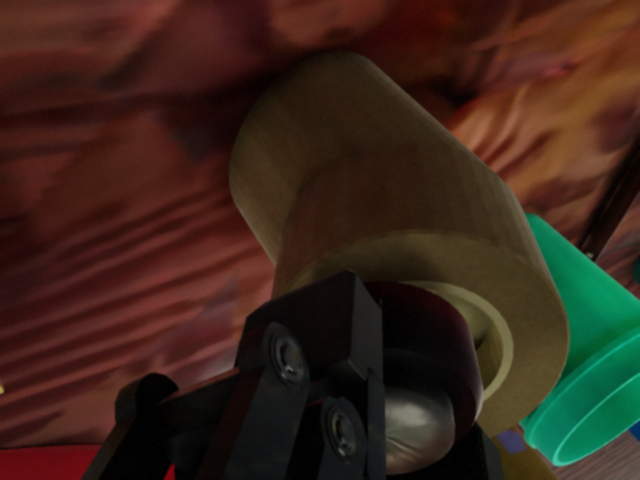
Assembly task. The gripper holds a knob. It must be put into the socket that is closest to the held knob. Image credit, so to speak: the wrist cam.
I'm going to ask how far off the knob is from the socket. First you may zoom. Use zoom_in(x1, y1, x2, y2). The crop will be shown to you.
zoom_in(190, 100, 570, 480)
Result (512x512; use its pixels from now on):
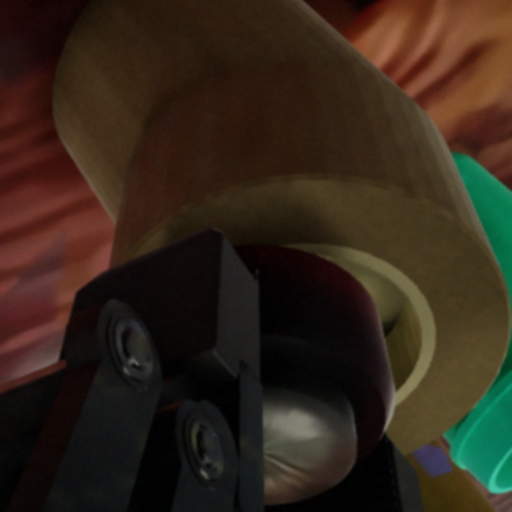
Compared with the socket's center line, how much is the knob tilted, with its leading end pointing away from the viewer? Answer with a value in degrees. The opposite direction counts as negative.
-5
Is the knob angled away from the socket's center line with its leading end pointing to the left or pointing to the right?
right
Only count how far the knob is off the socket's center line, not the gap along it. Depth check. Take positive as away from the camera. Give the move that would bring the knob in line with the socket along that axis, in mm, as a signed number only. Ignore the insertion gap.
+9.1
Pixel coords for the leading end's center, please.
(260,331)
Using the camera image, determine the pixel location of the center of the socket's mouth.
(302,347)
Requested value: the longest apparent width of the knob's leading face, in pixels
238 px
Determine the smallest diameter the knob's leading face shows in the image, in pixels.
161 px
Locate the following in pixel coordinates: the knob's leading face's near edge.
(250,243)
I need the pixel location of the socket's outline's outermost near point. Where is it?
(295,255)
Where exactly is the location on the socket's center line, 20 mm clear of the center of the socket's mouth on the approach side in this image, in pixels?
(316,472)
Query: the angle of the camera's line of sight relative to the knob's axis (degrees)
48 degrees
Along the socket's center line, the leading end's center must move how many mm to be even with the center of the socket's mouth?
6.0 mm
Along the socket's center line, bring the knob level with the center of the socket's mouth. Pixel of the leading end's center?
(258,298)
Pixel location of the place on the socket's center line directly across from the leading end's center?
(305,381)
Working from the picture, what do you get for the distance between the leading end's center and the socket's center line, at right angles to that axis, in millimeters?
10.4 mm
